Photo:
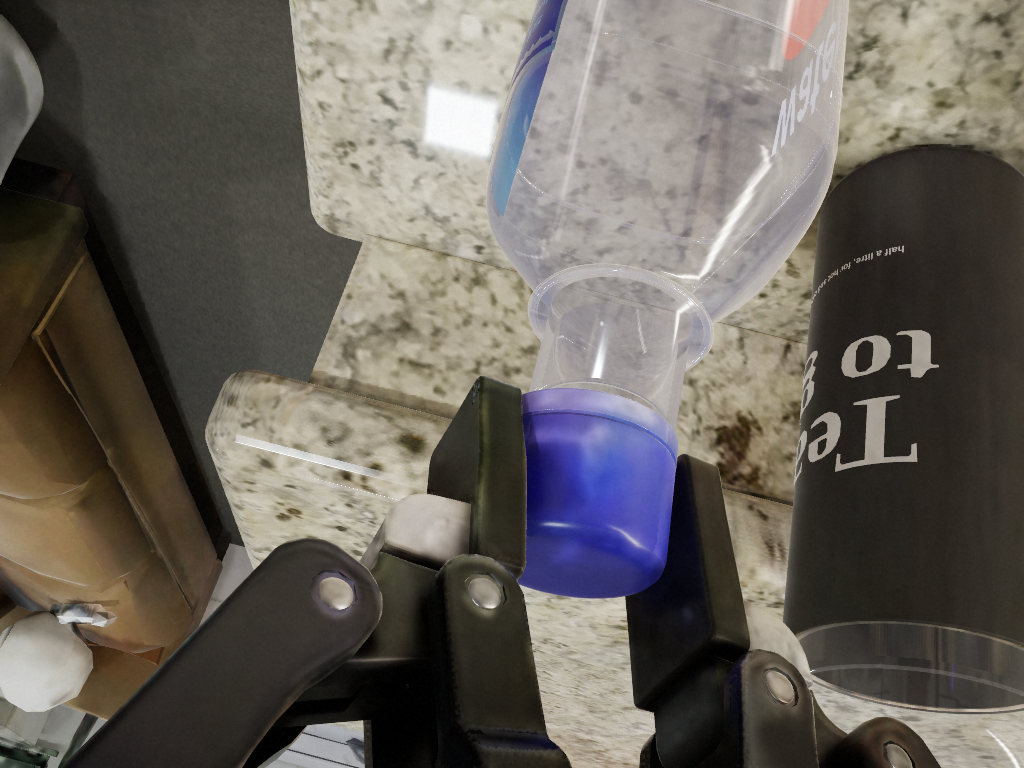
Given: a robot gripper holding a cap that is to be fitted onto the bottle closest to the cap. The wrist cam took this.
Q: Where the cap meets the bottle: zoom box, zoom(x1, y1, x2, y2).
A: zoom(430, 330, 750, 650)
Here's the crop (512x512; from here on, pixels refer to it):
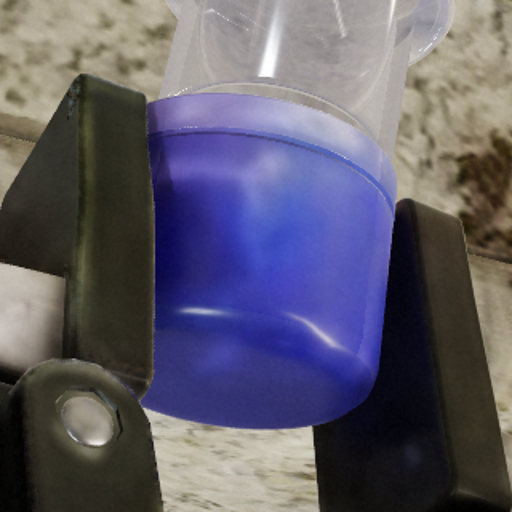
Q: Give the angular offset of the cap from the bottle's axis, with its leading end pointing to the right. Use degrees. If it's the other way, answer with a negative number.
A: -4
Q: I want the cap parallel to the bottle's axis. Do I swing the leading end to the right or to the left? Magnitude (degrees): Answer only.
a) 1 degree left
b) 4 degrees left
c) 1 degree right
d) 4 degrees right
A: d
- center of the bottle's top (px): (271, 142)
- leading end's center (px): (247, 169)
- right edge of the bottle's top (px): (391, 167)
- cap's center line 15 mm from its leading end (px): (229, 302)
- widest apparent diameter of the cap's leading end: 298 px
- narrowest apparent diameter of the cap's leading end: 142 px
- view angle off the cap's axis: 62 degrees
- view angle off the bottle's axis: 60 degrees
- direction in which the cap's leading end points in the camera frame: [0.16, -0.85, 0.51]
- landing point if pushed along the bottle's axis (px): (254, 137)
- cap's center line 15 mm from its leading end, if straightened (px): (219, 300)
